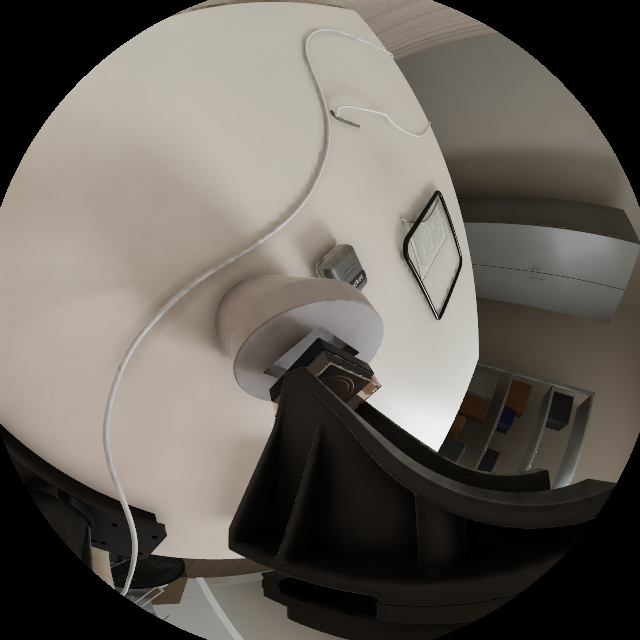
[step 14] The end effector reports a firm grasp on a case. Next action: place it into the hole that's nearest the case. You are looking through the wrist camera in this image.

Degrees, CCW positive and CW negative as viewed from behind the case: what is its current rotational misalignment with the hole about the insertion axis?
6°
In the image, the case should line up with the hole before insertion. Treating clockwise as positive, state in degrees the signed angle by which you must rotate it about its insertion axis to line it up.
+6°
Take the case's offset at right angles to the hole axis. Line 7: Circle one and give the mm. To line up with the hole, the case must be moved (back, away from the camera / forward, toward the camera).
Back, away from the camera, 2 mm
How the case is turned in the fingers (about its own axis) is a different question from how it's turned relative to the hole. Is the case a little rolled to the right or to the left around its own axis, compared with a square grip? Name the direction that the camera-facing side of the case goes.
Left
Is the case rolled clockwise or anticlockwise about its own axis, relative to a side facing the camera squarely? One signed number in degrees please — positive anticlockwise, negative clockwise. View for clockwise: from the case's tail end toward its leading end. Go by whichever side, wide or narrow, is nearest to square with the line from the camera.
33
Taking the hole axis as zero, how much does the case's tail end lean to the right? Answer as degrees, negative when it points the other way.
0
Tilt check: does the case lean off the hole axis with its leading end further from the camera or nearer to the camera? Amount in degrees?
Further, 9°
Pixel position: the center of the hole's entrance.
(314, 362)
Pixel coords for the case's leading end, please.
(320, 376)
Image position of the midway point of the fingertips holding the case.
(325, 385)
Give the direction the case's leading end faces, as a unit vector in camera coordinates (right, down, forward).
[-0.30, -0.55, 0.78]
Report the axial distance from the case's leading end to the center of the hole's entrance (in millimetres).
11 mm
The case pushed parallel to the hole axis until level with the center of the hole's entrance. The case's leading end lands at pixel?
(313, 361)
